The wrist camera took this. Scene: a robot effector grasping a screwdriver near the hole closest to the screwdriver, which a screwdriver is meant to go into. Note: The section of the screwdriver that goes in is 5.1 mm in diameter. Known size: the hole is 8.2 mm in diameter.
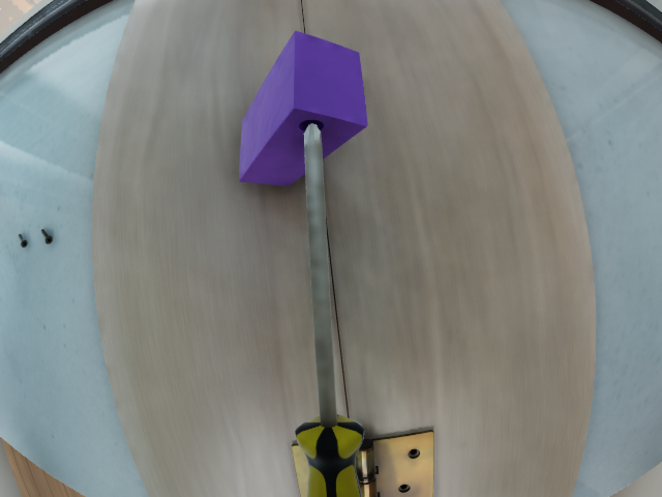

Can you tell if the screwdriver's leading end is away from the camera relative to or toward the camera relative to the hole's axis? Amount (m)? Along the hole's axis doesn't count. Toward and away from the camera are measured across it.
toward, 0.0073 m
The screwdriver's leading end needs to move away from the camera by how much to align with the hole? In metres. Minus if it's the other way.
0.0073
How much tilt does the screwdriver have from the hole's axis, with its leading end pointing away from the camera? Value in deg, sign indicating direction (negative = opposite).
-4
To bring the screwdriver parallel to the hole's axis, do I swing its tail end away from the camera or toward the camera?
toward
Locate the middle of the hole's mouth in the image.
[311, 126]
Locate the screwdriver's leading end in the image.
[312, 124]
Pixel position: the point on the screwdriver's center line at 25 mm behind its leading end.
[315, 204]
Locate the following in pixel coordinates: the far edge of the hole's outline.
[311, 132]
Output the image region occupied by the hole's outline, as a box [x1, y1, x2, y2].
[298, 119, 324, 132]
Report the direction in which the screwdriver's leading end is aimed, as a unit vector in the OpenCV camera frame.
[-0.05, -1.00, 0.05]
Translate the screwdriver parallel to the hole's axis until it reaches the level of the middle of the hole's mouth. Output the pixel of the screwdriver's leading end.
[311, 114]
